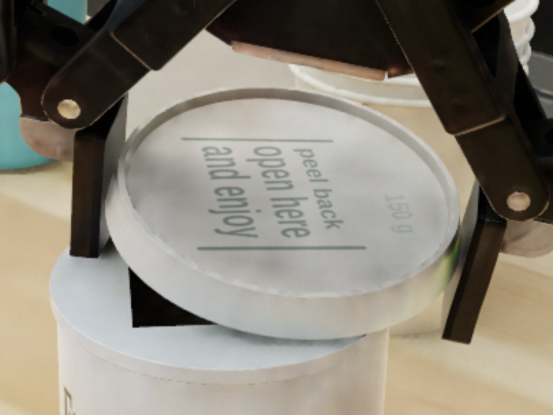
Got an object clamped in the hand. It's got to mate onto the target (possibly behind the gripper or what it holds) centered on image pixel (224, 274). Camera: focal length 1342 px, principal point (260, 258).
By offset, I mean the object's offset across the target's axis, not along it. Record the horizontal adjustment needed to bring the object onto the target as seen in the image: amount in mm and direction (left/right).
13 mm left
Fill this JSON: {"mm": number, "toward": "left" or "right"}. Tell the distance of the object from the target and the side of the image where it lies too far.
{"mm": 13, "toward": "right"}
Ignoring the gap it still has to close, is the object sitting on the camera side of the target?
No
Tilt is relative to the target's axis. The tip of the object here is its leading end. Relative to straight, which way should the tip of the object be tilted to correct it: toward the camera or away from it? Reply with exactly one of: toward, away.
toward
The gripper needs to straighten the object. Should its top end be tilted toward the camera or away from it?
away
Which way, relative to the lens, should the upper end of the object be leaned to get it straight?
Away from the lens
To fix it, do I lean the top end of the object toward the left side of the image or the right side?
Left side
